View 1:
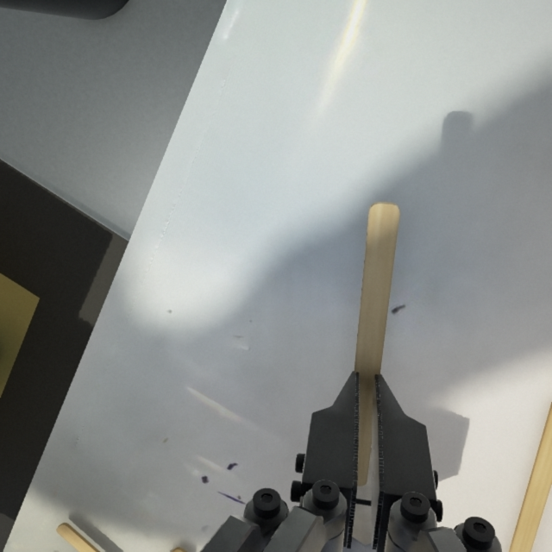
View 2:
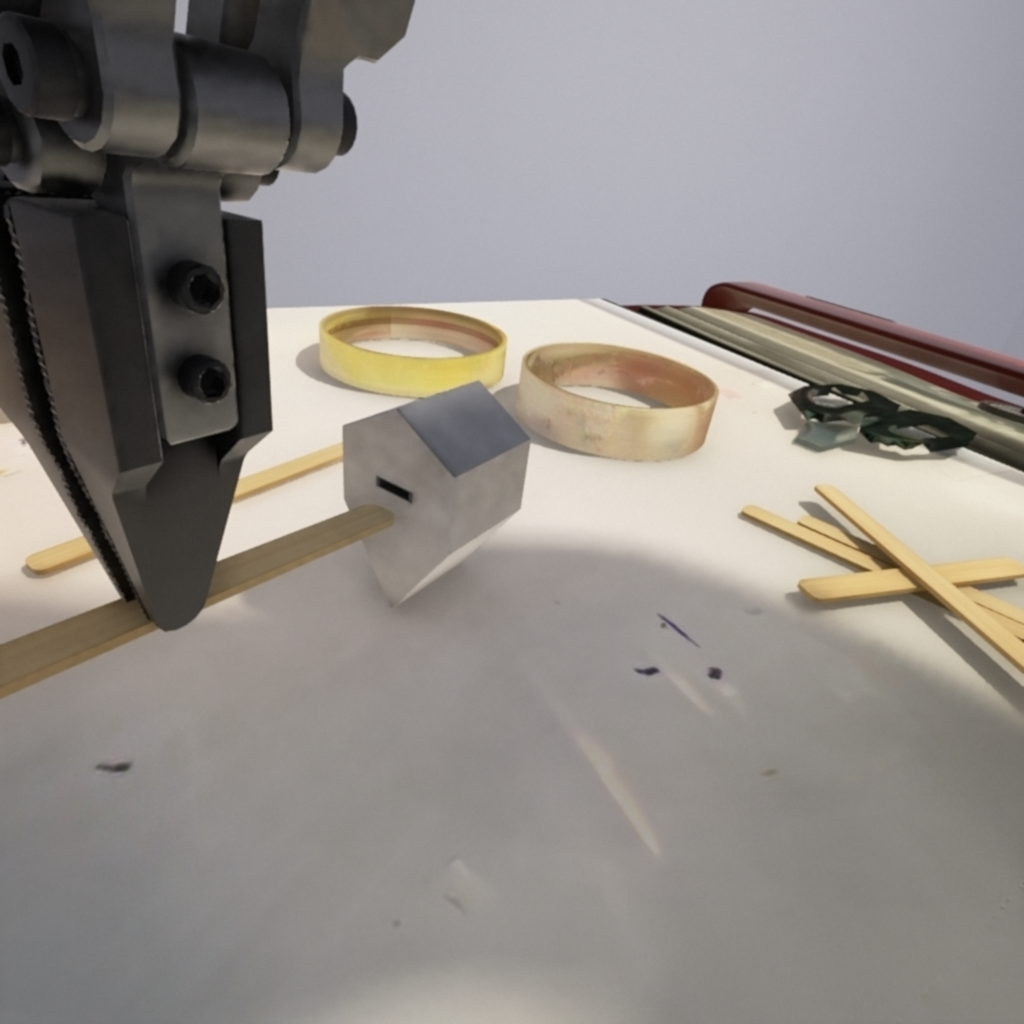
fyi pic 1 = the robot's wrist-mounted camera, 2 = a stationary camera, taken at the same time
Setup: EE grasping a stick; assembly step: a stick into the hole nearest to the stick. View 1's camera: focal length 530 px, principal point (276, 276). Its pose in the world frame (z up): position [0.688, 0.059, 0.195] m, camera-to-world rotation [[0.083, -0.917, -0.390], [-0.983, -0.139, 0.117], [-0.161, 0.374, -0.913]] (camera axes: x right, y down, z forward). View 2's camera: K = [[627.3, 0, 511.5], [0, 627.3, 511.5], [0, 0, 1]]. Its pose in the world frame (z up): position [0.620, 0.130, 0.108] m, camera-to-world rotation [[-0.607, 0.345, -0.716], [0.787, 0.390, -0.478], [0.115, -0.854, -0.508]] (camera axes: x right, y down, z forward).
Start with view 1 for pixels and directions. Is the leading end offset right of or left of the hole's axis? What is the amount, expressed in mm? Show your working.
Leading end at (354, 483), hole at (365, 502)
Gap along the axis ≈ 7.7 mm
Pushed straight in, it lands at (353, 499)
Its miss has a component of 13.1 px left
Scale that way ≈ 2.65 px/mm
Offset = 13.1 / 2.65 = 4.9 mm
So: Left, 4.9 mm
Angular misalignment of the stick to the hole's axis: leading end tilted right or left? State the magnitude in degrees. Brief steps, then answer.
Leading end at (354, 483)
50 mm back along its center line: (366, 379)
If it were straight, that would be at (368, 372)
The difference has a component of 1.1 px left
At about 2.98 px/mm, that's 1.1 / 2.98 = 0.4 mm
Its tail end leans asin(0.4 / 50) = 0° that way
So: 0 deg
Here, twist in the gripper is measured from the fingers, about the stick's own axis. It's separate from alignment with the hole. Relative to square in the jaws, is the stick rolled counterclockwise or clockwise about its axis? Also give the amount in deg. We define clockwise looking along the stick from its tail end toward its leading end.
Counterclockwise, 1 deg
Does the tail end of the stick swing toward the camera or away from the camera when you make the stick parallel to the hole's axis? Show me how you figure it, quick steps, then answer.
Leading end at (354, 483)
50 mm back along its center line: (366, 379)
If it were straight, that would be at (368, 372)
The difference has a component of 7.2 px toward the camera
At about 1.58 px/mm, that's 7.2 / 1.58 = 4.6 mm
Its tail end leans asin(4.6 / 50) = 5° that way, so its leading end points away from the camera
So: Away
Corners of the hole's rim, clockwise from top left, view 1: (353, 498), (378, 502), (378, 506), (353, 503)
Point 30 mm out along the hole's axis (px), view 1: (374, 440)
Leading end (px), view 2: (385, 512)
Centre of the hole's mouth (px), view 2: (394, 489)
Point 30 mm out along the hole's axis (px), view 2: (285, 541)
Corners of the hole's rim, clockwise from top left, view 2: (379, 477), (409, 492), (408, 501), (379, 486)
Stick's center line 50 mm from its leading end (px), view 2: (159, 605)
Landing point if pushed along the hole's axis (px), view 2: (409, 499)
